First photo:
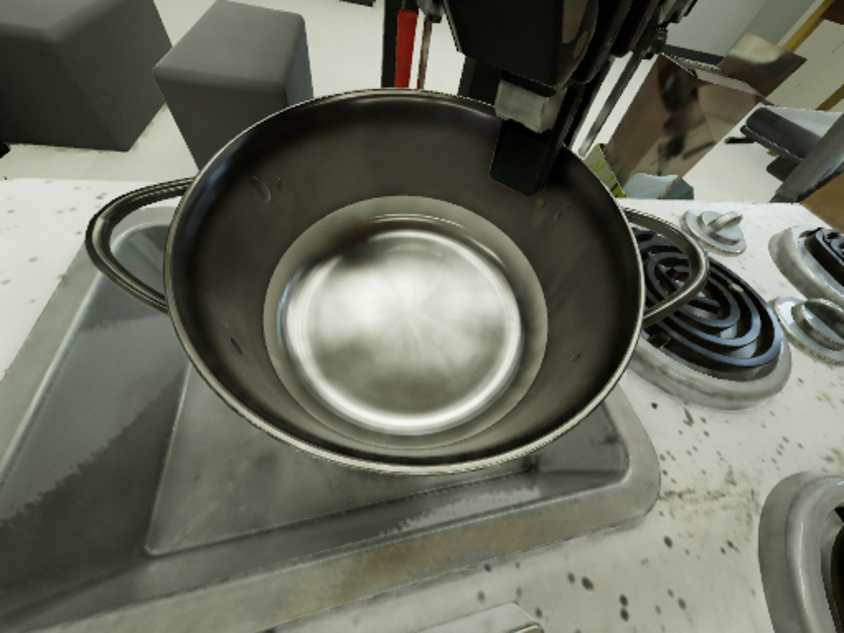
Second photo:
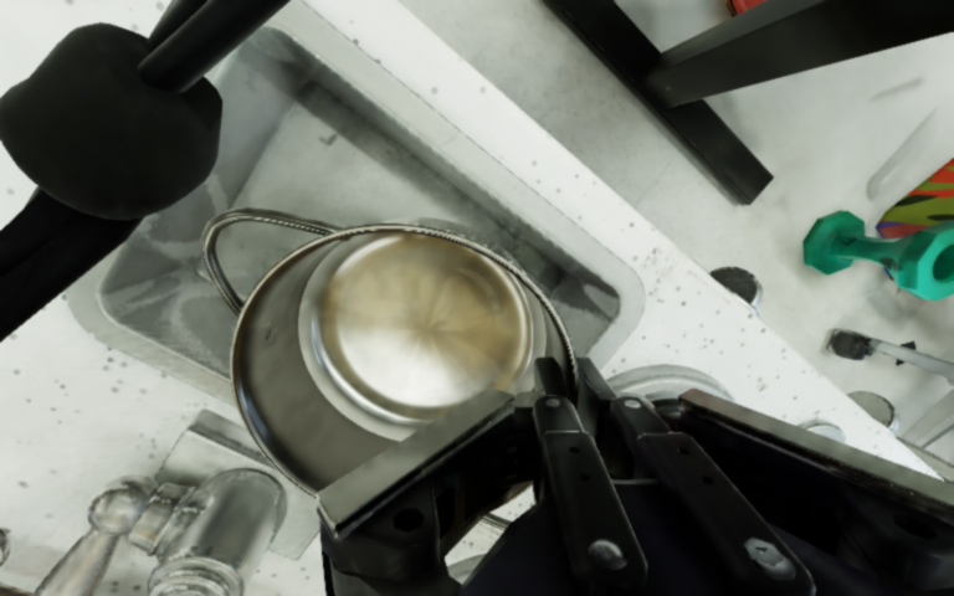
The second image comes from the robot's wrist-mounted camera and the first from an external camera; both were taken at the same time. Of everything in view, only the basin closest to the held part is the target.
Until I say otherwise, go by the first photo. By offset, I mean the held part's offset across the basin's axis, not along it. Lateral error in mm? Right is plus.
23 mm
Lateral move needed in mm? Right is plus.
-23 mm
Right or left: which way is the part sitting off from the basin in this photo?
right
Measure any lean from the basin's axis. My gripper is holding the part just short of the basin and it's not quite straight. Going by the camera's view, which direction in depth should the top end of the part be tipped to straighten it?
Away from the camera
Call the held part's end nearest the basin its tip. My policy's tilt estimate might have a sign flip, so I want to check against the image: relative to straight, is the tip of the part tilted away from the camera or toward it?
The tip is tilted away from the camera.
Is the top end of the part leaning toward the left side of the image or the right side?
Left side
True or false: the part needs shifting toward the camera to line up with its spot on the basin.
True
